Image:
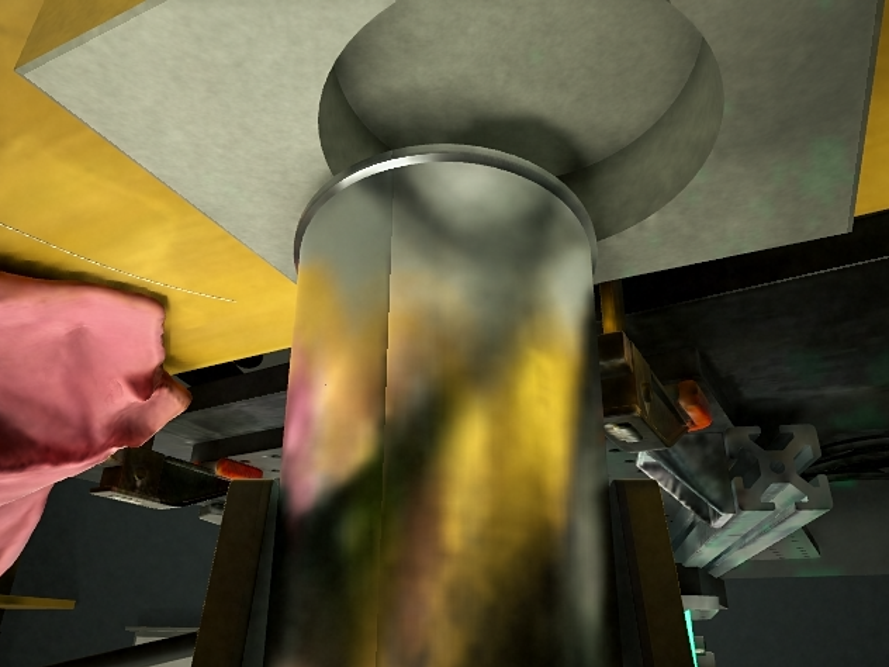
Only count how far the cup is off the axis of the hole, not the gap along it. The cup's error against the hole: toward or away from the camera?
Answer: Away
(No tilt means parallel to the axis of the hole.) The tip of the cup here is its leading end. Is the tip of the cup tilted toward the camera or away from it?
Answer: away
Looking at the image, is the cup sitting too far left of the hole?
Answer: Yes
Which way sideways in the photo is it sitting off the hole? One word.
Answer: left
